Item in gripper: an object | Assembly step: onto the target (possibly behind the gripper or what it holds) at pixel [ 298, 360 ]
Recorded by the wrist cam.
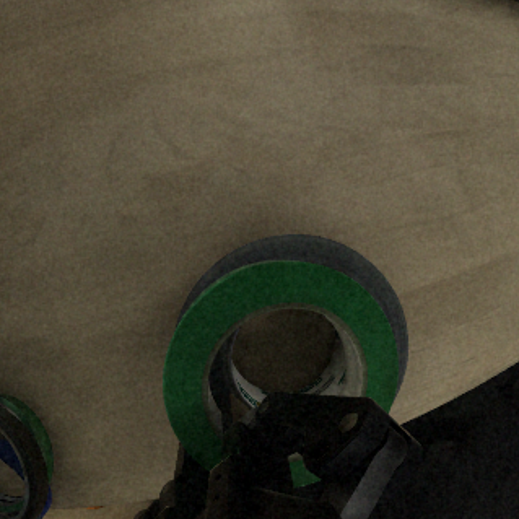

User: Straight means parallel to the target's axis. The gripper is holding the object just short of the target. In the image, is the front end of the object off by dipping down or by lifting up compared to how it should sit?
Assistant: up

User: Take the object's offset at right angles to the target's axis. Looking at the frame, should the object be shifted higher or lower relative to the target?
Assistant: Higher

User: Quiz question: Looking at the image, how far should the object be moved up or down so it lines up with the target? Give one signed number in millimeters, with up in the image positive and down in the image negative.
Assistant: +3.8 mm

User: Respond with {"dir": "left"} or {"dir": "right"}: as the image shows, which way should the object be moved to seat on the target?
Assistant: {"dir": "right"}

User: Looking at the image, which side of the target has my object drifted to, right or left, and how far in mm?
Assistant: Left, 12.1 mm
